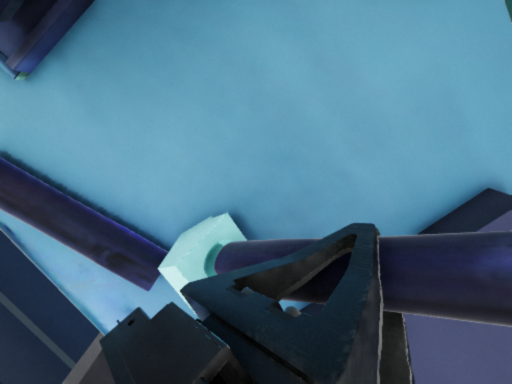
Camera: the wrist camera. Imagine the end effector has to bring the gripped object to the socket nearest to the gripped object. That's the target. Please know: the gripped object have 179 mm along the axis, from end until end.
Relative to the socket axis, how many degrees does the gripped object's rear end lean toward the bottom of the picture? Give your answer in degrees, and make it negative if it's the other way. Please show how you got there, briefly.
Leading end at [232, 266]
50 mm back along its center line: [293, 269]
If it were straight, that would be at [288, 260]
The difference has a component of 9.5 px toward the bottom of the picture
At about 1.86 px/mm, that's 9.5 / 1.86 = 5.1 mm
Its rear end leans asin(5.1 / 50) = 6° that way, so its leading end points toward the top of the picture
Final answer: 6
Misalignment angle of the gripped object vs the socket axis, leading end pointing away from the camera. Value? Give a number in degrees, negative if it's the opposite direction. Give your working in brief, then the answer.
If it were straight, the gripped object would be seen about 38° from end-on
It's seen about 44° from end-on
Its rear end leans 44 - 38 = 6° further from the camera, so its leading end points nearer to the camera
Final answer: -6
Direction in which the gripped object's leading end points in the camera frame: [-0.75, 0.16, 0.64]
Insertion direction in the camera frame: [-0.68, 0.27, 0.68]
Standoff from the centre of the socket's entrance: 5.8 mm
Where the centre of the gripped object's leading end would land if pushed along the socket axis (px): [227, 267]
